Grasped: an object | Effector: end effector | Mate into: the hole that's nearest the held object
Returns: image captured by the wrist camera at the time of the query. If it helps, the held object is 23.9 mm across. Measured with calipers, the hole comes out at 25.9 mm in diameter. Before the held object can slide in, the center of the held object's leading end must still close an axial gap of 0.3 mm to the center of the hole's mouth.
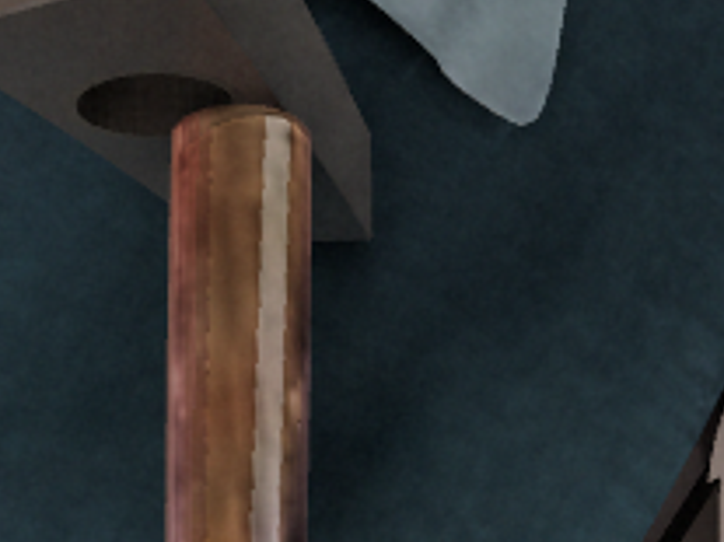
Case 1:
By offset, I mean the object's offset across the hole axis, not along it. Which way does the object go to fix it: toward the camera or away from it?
Toward the camera, 8.0 mm.
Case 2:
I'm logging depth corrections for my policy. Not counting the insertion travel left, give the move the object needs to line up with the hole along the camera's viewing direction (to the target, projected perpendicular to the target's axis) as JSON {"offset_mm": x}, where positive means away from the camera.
{"offset_mm": -8.0}
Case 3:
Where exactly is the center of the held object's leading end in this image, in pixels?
[241, 126]
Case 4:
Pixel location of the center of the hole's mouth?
[155, 106]
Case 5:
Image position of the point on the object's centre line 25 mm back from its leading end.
[239, 257]
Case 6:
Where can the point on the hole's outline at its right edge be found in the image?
[235, 107]
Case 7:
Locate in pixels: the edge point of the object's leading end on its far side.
[238, 150]
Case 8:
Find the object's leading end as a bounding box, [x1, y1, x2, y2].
[173, 100, 309, 150]
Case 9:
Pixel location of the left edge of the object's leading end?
[173, 126]
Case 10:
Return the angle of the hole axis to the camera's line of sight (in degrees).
65
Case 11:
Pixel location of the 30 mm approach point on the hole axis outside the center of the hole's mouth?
[152, 271]
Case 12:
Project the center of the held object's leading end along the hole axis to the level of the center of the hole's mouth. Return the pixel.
[241, 125]
